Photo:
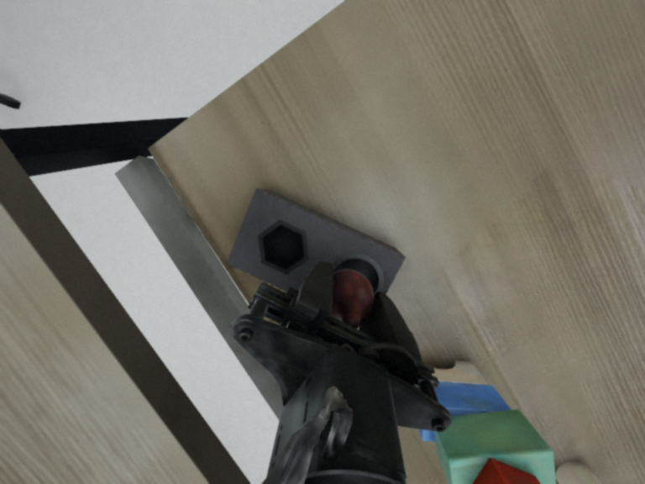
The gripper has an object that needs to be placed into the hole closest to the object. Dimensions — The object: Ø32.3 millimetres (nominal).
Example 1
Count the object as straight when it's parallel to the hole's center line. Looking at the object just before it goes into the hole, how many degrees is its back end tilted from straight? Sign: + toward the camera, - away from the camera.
-8°

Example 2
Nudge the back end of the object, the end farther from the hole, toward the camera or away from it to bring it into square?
Toward the camera

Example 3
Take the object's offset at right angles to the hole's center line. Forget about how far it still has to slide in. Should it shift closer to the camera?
No

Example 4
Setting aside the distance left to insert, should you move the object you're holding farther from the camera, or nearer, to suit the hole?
Farther

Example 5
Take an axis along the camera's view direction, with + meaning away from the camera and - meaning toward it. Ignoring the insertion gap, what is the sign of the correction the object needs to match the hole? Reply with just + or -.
+

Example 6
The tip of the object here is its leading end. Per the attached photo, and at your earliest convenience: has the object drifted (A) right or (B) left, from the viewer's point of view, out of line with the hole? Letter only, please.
B

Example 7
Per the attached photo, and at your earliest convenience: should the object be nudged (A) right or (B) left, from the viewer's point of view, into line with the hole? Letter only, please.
A

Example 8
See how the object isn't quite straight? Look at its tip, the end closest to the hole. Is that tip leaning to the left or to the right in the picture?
Left
